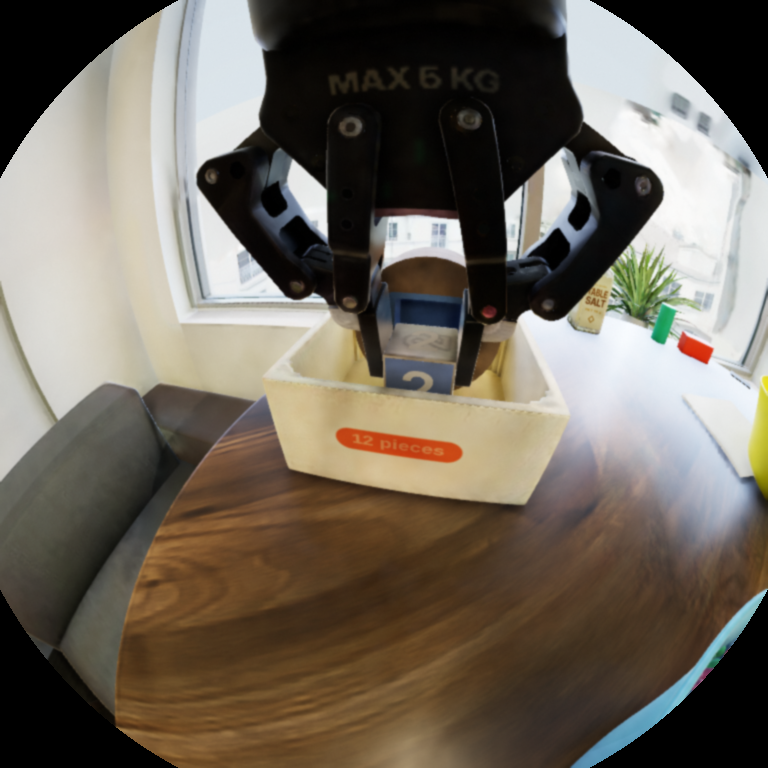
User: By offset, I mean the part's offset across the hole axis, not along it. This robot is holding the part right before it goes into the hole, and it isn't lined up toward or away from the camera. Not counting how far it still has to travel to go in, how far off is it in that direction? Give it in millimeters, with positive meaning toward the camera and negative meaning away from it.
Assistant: -9.6 mm

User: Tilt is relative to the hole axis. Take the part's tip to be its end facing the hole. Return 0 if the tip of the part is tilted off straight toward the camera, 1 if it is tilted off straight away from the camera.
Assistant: 0
